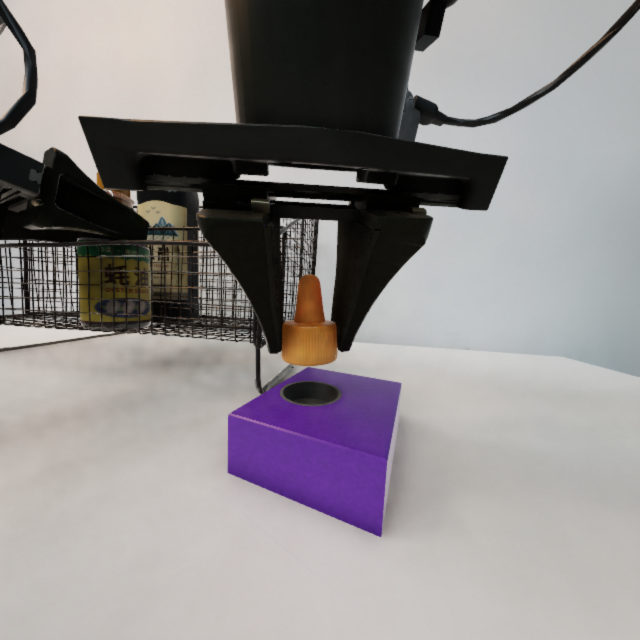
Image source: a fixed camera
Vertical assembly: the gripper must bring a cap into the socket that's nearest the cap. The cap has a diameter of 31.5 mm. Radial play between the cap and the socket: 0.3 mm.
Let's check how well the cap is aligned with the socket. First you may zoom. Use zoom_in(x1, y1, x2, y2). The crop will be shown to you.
zoom_in(210, 230, 390, 410)
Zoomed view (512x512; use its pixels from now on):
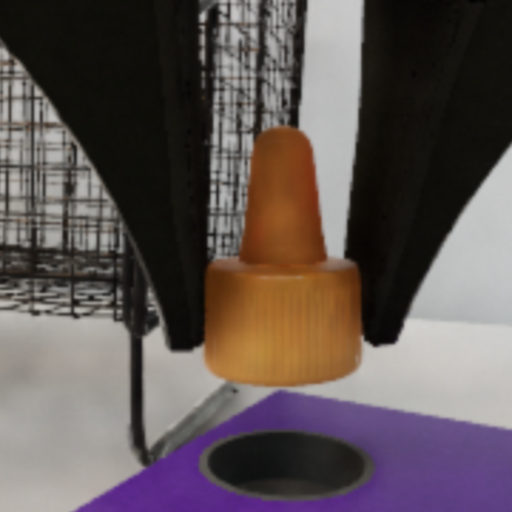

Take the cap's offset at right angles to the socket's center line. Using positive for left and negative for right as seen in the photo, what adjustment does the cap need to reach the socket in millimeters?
-1.6 mm

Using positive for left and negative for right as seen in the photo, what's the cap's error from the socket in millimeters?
+1.6 mm

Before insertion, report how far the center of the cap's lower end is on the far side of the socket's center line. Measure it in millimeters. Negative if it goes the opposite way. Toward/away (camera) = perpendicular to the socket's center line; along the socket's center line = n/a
-1.7

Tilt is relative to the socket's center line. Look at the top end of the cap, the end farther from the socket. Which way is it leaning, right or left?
Left

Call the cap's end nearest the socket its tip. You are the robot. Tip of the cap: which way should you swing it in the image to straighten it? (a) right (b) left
b

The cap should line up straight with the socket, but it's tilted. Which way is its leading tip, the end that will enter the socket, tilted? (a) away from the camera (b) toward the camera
a

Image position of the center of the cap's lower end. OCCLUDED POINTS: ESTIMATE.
(283, 361)

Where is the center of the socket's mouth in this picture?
(286, 460)

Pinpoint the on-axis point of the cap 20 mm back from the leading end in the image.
(283, 262)

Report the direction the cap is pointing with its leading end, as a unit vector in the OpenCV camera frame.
[0.00, 0.99, 0.13]

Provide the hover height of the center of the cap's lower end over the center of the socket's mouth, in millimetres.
20.9

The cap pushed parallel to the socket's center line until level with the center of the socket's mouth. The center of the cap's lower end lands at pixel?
(278, 463)
